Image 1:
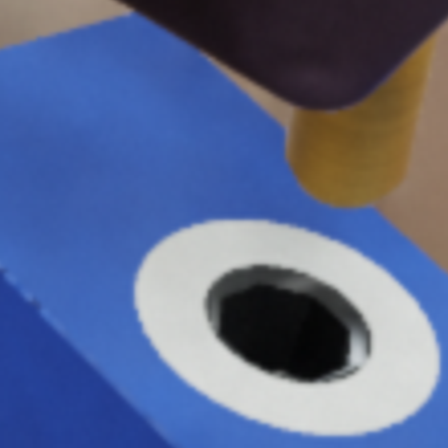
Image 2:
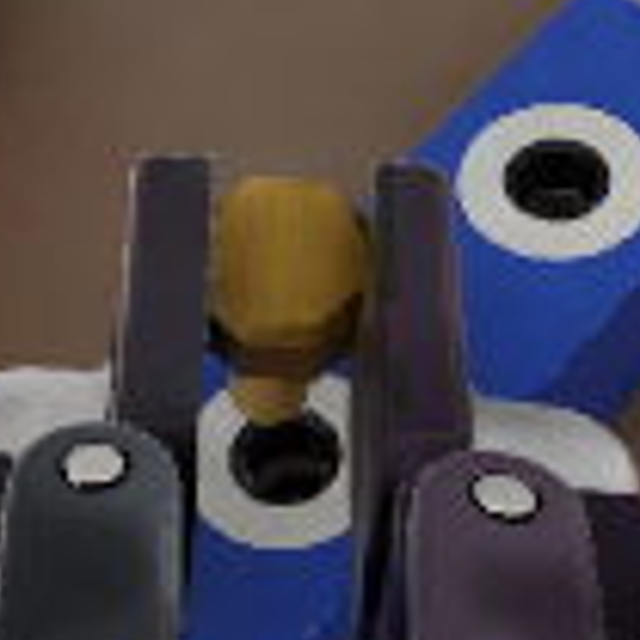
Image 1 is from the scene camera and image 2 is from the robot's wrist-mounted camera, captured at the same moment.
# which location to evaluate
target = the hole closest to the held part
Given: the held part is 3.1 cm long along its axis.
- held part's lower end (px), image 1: (343, 175)
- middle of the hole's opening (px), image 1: (289, 323)
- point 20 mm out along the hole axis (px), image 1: (381, 83)
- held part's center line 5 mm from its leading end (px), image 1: (354, 119)
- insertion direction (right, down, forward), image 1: [-0.26, 0.71, 0.65]
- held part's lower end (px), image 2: (267, 394)
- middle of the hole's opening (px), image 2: (285, 455)
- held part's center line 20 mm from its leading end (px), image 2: (278, 307)
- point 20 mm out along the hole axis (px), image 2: (261, 350)
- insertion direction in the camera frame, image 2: [0.18, 0.59, 0.79]
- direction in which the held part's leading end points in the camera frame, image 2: [0.02, 0.47, 0.88]
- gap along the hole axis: 12.4 mm
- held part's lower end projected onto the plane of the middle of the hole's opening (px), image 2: (281, 457)
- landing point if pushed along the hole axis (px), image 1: (288, 319)
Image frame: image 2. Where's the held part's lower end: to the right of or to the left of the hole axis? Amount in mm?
0.4 mm left
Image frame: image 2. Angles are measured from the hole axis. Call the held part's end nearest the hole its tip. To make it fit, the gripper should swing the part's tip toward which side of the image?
Right
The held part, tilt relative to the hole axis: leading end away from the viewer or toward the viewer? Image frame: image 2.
away
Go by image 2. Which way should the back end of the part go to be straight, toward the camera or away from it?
Away from the camera, by 10.4°.
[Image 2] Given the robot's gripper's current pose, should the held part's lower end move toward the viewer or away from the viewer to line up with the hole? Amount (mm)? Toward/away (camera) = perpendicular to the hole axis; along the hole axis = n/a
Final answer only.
0.1 mm away
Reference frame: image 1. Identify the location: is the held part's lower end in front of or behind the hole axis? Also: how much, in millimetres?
0.3 mm behind
